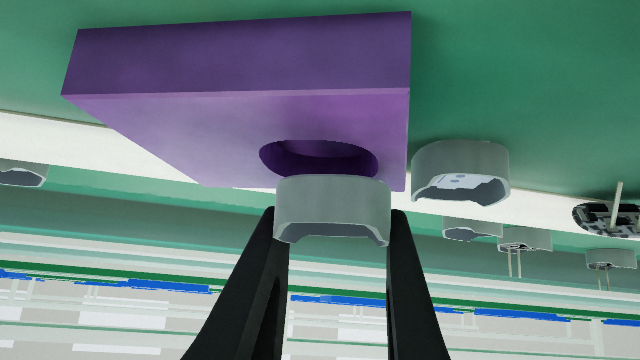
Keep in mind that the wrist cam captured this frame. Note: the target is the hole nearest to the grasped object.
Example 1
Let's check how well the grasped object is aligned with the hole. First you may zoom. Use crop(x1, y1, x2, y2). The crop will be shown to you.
crop(170, 50, 460, 340)
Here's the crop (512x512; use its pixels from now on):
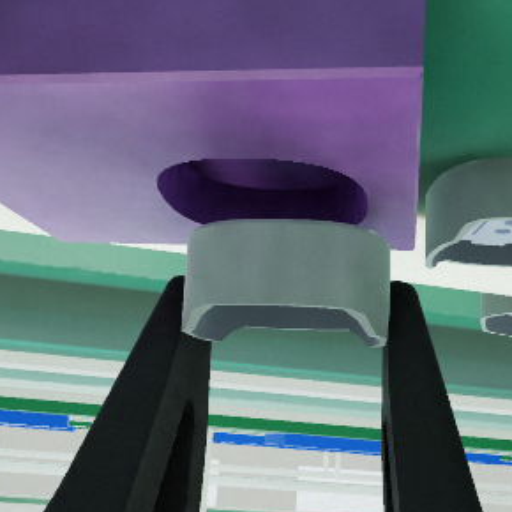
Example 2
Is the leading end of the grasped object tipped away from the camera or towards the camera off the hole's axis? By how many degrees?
towards, 4 degrees
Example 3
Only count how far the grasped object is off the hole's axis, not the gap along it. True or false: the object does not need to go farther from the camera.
True
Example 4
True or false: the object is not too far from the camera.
False
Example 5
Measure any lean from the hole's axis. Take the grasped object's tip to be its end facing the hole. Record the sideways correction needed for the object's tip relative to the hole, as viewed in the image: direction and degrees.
Right, 2°
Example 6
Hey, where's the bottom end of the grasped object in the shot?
[290, 244]
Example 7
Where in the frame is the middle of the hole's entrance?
[264, 202]
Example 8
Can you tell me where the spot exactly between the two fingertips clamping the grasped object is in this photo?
[293, 297]
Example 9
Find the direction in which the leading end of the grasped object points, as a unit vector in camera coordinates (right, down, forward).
[0.05, -0.97, 0.22]
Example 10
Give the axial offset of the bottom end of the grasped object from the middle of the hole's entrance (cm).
0.48 cm
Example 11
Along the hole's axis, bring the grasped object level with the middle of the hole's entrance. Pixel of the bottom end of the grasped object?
[293, 209]
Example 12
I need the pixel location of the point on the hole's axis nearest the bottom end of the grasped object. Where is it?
[261, 238]
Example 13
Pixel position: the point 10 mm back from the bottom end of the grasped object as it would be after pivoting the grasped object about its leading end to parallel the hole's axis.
[285, 322]
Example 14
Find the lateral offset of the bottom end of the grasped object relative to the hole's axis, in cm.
0.41 cm
